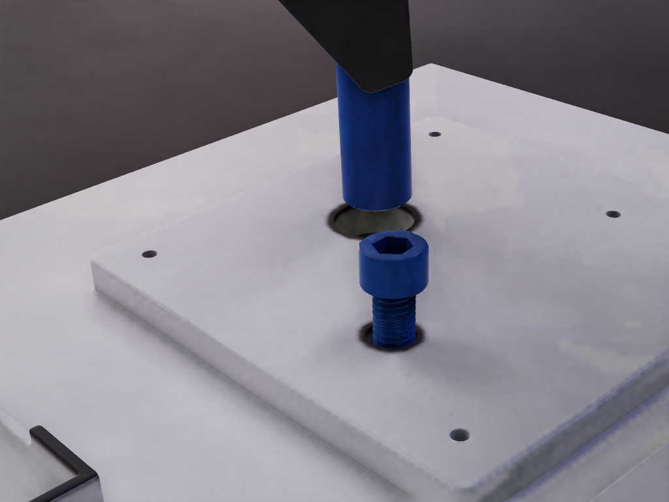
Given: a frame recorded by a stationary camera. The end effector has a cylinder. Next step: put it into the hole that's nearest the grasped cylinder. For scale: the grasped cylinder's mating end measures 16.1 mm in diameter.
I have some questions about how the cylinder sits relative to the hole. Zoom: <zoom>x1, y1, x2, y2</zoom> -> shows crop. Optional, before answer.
<zoom>260, 50, 500, 290</zoom>
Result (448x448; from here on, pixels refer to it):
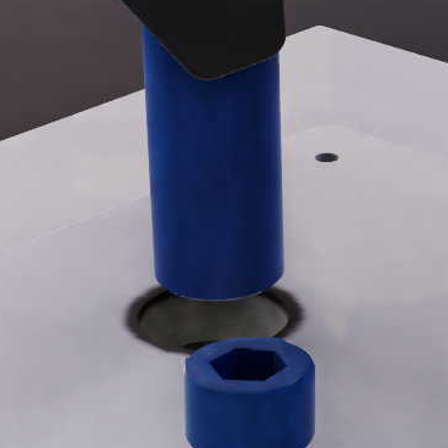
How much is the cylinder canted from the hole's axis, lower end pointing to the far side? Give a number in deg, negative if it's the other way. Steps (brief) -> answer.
Lower end at (219, 274)
20 mm back along its center line: (213, 121)
If it were straight, that would be at (214, 121)
The difference has a component of 0.2 px to the far side
At about 3.14 px/mm, that's 0.2 / 3.14 = 0.1 mm
Its top leans asin(0.1 / 20) = 0° that way
Answer: 0
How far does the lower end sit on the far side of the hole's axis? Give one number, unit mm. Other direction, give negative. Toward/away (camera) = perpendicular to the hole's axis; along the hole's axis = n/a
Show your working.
Lower end at (219, 274), hole at (213, 315)
Gap along the axis ≈ 3.3 mm
Pushed straight in, it lands at (220, 299)
Its miss has a component of 15.5 px to the far side
Scale that way ≈ 3.65 px/mm
Offset = 15.5 / 3.65 = 4.2 mm
Answer: 4.2
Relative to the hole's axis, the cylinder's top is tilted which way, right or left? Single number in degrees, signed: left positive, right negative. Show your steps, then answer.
Lower end at (219, 274)
20 mm back along its center line: (213, 121)
If it were straight, that would be at (214, 121)
The difference has a component of 1.0 px left
At about 8.51 px/mm, that's 1.0 / 8.51 = 0.1 mm
Its top leans asin(0.1 / 20) = 0° that way
Answer: 0
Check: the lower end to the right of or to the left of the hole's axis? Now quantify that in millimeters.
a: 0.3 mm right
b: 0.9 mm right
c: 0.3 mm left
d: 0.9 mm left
b
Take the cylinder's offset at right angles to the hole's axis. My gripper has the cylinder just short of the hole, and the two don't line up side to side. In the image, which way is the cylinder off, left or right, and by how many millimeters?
Right, 0.9 mm
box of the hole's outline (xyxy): [139, 282, 288, 349]
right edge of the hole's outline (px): (288, 312)
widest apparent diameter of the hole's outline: 149 px
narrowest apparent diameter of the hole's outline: 66 px
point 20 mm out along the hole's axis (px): (208, 162)
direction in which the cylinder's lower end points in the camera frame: [0.05, 0.88, 0.47]
